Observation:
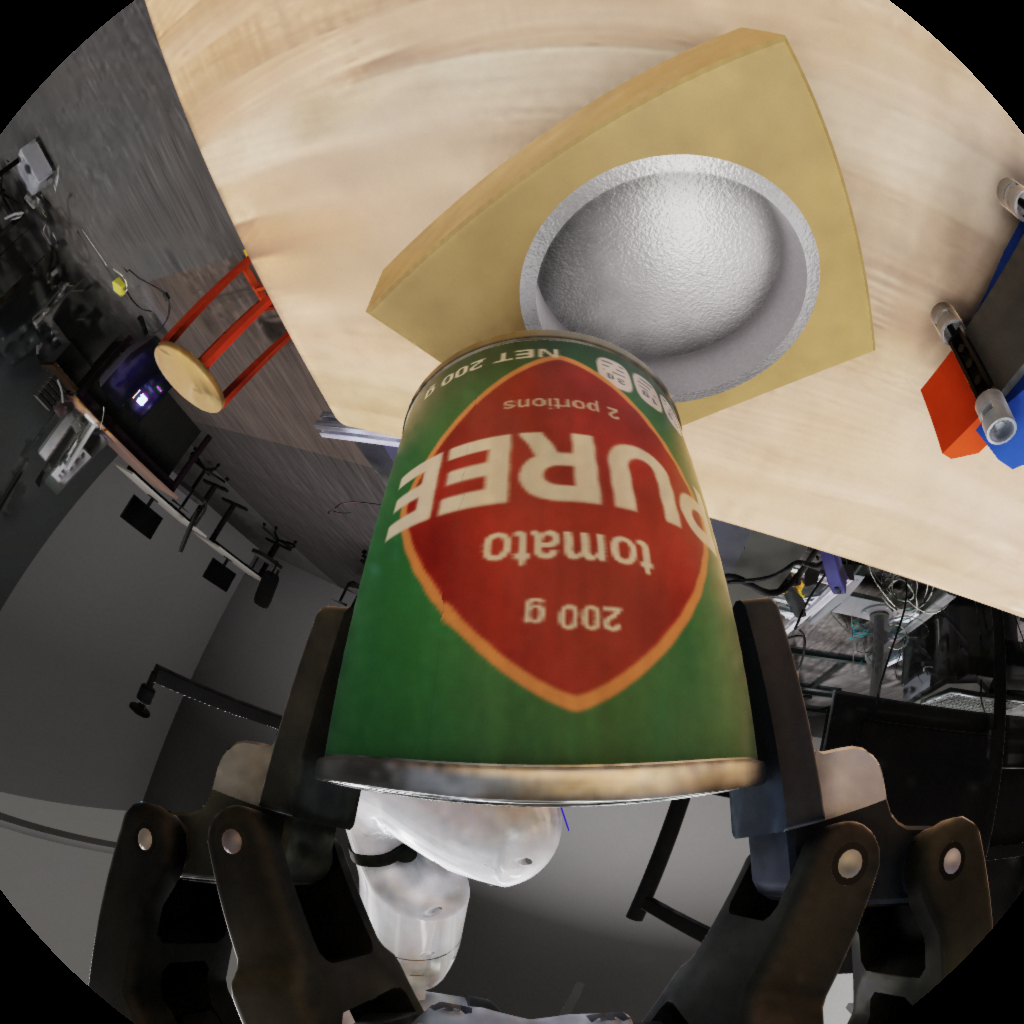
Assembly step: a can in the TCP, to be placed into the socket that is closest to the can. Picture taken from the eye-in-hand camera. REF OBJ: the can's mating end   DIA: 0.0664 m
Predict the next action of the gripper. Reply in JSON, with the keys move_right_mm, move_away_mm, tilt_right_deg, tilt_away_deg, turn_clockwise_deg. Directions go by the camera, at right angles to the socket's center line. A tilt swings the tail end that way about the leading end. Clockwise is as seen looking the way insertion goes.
{"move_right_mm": 38.7, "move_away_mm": -16.1, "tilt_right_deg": -2, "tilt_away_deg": 12, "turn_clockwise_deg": 0}
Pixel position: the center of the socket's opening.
(678, 303)
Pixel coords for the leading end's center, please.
(542, 453)
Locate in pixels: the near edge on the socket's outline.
(668, 171)
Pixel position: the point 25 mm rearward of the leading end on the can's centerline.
(543, 539)
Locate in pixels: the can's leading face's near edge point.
(499, 333)
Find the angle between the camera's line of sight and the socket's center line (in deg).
39 degrees
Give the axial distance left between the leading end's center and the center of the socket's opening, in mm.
27.9 mm
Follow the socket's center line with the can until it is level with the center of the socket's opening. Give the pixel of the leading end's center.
(540, 370)
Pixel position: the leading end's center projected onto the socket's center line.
(708, 385)
